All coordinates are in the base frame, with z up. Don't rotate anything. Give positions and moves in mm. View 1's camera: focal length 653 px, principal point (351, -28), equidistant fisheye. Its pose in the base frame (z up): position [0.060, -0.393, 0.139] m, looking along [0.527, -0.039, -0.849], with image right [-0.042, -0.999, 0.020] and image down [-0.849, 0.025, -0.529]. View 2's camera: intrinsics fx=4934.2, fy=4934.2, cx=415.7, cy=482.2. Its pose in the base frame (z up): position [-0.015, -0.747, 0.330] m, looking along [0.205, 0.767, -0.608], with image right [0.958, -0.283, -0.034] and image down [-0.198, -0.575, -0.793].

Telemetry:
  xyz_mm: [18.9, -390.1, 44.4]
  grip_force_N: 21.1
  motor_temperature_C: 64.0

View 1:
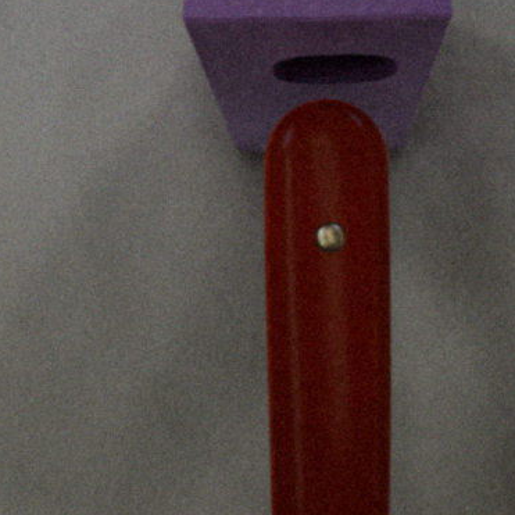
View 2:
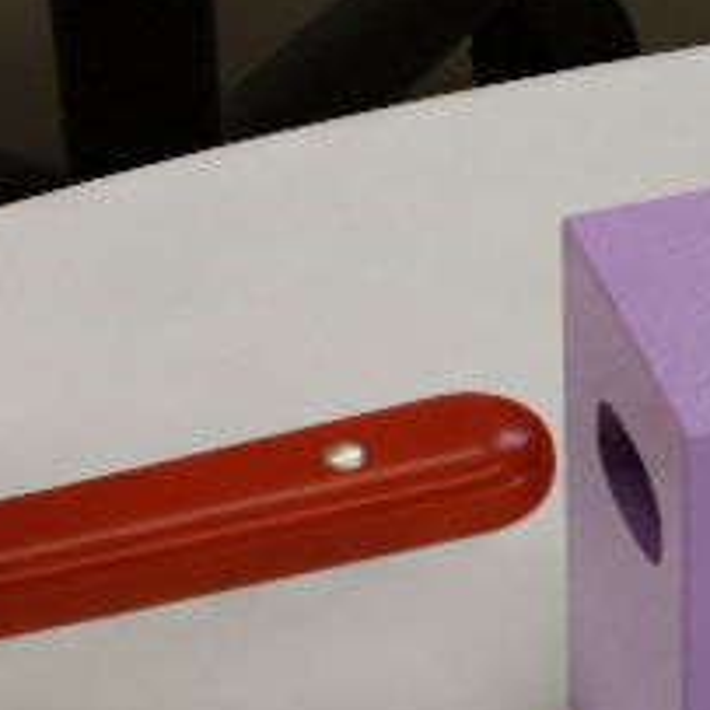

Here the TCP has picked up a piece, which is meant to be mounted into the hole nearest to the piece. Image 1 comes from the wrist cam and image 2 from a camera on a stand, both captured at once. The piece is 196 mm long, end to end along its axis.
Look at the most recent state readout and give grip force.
21.1 N
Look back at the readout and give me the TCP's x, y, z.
[18.9, -390.1, 44.4]
